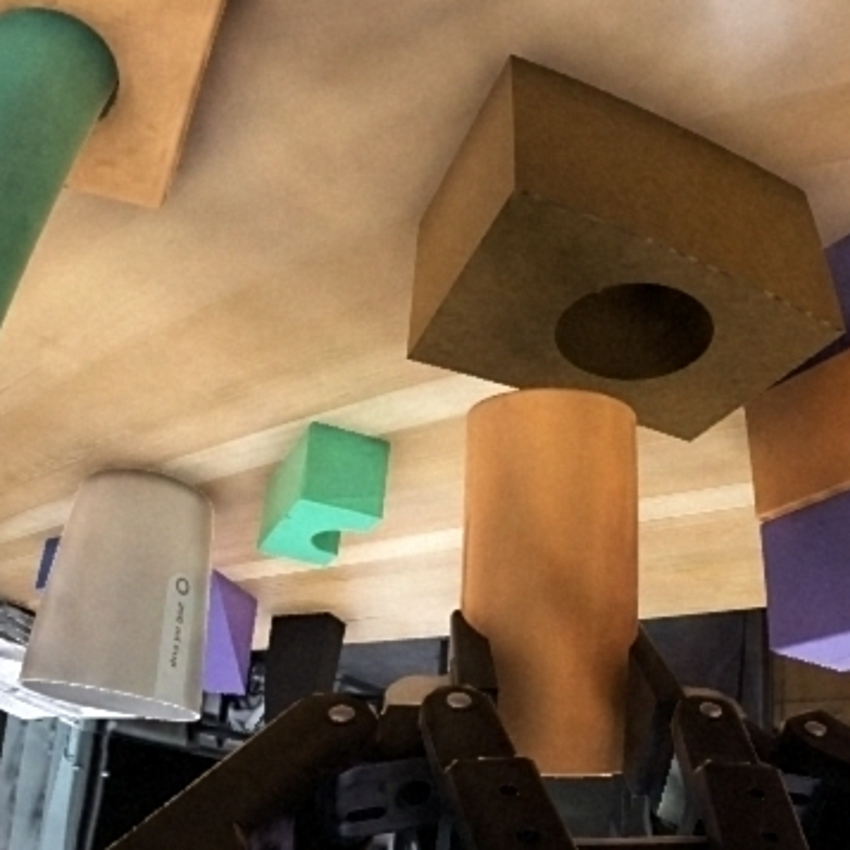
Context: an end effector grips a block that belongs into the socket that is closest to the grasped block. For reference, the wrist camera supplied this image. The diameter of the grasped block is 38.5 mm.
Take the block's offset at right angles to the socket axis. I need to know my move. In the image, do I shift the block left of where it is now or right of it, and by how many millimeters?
Right of it, 20.4 mm
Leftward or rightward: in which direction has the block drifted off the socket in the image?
Leftward
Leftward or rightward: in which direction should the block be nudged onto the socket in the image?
Rightward
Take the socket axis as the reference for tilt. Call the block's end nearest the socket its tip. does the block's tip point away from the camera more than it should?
no
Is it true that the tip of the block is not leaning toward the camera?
No
